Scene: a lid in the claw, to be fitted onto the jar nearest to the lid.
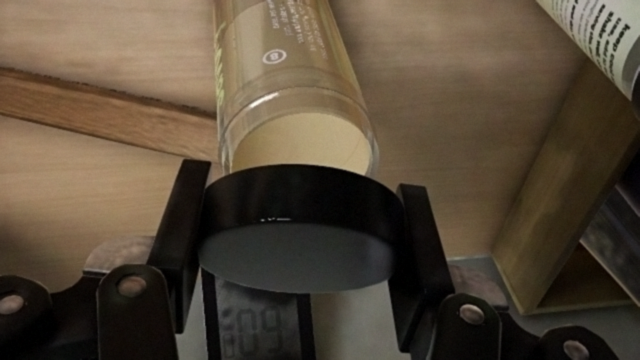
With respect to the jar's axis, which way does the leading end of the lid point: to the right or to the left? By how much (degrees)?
Right, 12°

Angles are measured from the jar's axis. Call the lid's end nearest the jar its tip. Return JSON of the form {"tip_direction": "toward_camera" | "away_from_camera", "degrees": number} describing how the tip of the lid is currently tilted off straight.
{"tip_direction": "toward_camera", "degrees": 16}

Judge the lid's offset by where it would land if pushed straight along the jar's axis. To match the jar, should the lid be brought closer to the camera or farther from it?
Farther

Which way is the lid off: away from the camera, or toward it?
toward

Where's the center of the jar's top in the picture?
(302, 170)

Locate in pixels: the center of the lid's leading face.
(301, 214)

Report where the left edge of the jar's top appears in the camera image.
(224, 185)

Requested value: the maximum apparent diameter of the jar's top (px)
158 px

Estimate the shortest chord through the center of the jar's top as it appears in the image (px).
115 px

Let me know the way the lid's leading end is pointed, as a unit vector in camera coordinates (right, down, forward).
[0.03, -0.88, 0.47]

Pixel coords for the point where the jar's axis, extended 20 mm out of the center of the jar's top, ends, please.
(313, 222)

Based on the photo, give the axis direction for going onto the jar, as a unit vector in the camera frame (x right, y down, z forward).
[-0.16, -0.69, 0.70]

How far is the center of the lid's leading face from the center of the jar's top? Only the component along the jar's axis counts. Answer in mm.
23 mm

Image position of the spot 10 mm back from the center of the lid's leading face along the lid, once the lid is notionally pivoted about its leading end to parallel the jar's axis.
(307, 245)

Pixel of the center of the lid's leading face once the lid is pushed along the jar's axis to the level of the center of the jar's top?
(290, 153)
